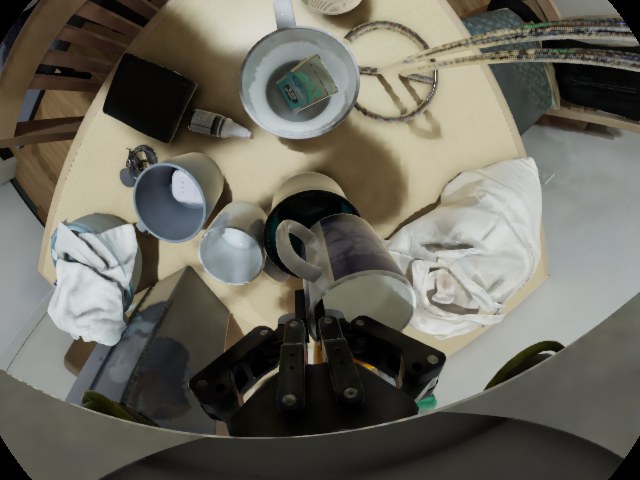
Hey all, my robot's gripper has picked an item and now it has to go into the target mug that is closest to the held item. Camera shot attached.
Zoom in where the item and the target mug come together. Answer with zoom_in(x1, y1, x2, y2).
zoom_in(210, 160, 420, 370)
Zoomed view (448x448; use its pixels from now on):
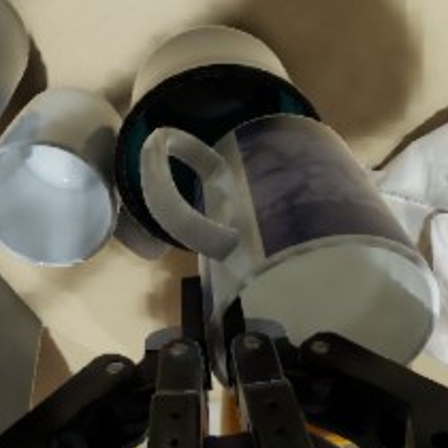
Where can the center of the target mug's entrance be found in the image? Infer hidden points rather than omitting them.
(223, 170)
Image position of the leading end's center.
(276, 190)
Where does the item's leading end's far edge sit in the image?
(289, 254)
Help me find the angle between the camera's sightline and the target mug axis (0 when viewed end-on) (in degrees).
28.9
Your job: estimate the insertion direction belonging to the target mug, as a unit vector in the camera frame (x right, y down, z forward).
[-0.09, -0.48, 0.87]
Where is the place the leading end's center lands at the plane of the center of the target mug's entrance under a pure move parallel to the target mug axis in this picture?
(271, 173)
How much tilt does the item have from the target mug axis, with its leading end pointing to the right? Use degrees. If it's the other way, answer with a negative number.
-1.3
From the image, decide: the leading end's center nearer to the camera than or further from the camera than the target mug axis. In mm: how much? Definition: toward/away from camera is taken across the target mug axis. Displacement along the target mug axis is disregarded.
7.4 mm further
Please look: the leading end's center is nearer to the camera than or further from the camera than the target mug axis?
further
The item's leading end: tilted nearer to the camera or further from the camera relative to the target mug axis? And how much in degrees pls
0.4° further
